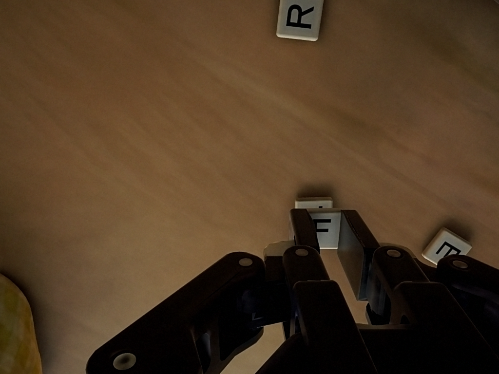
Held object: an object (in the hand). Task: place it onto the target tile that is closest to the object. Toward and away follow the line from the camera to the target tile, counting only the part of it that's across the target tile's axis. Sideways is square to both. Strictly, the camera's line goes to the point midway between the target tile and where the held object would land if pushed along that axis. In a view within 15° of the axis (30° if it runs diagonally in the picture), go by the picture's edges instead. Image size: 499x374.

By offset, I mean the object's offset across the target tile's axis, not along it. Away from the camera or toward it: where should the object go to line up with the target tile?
Away from it
